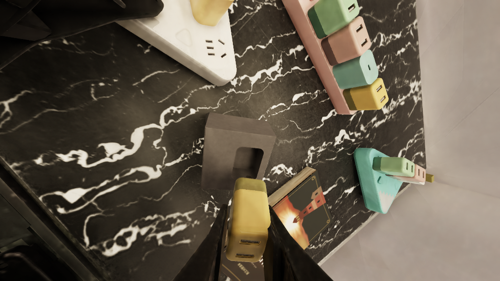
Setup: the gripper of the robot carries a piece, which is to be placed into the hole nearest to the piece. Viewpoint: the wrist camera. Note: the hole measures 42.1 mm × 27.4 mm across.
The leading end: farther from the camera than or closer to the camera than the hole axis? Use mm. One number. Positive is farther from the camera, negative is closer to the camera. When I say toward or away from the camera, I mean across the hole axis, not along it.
13
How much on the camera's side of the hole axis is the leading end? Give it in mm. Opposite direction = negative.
-13
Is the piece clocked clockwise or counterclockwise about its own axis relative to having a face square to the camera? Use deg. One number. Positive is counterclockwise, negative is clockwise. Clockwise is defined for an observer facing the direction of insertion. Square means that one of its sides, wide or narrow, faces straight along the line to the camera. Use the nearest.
-11
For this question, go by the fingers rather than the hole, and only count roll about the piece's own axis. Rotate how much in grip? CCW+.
+6°
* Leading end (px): (247, 180)
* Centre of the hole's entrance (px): (247, 165)
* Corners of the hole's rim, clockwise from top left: (237, 146), (265, 149), (255, 181), (230, 179)
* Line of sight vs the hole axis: 39 deg
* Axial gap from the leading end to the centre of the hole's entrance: 8 mm
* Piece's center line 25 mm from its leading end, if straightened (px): (250, 201)
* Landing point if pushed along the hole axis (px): (246, 174)
